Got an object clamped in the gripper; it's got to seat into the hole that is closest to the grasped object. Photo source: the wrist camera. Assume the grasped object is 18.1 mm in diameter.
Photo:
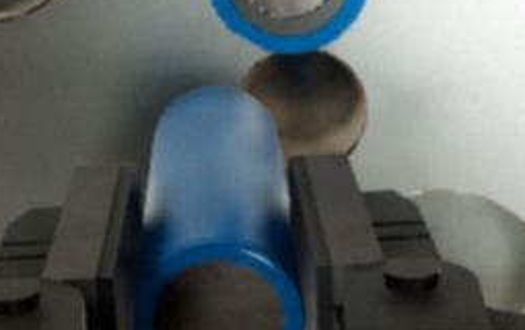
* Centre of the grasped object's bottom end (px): (216, 144)
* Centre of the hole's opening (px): (301, 111)
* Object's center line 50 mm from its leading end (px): (218, 273)
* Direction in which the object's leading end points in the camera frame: [-0.09, -0.37, 0.92]
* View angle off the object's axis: 17°
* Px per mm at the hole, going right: 6.9
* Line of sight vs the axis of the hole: 17°
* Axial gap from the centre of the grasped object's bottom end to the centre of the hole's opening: 2.0 mm
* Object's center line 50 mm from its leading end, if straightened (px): (192, 281)
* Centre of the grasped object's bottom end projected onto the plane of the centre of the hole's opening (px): (217, 140)
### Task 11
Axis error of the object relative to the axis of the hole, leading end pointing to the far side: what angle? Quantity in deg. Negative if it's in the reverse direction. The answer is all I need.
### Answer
1
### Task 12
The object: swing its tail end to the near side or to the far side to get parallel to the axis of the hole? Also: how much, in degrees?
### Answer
Far side, 1°
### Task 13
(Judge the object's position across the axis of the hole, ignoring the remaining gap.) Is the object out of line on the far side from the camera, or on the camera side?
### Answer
On the far side from the camera, 5.8 mm.
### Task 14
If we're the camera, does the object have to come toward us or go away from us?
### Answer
toward us
